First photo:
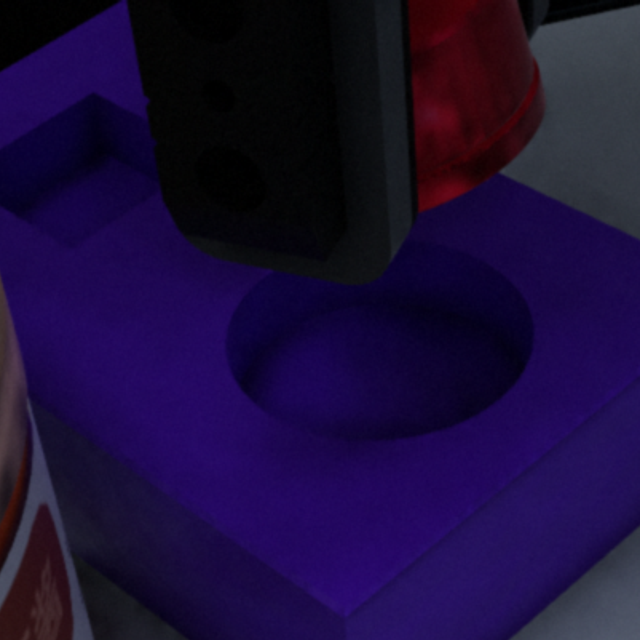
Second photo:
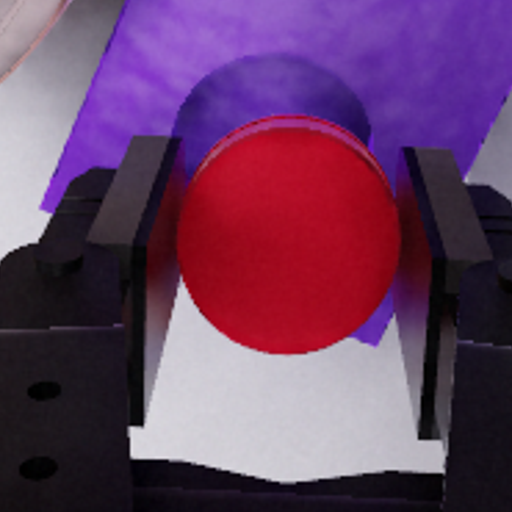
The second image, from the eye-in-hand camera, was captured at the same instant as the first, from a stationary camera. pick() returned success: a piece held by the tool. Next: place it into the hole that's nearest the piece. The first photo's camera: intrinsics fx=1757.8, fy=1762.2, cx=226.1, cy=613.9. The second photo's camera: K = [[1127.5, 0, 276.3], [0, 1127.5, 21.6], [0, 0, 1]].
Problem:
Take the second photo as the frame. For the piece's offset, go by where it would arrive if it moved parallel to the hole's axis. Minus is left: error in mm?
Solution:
3.2 mm

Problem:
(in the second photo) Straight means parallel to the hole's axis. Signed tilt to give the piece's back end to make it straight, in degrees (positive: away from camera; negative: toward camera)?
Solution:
+14°

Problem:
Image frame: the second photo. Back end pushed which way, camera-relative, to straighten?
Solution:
Away from the camera.

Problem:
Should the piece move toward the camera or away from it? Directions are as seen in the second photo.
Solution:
toward

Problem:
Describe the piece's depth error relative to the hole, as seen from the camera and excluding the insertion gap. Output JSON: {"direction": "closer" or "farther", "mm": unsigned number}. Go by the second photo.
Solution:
{"direction": "farther", "mm": 1.5}
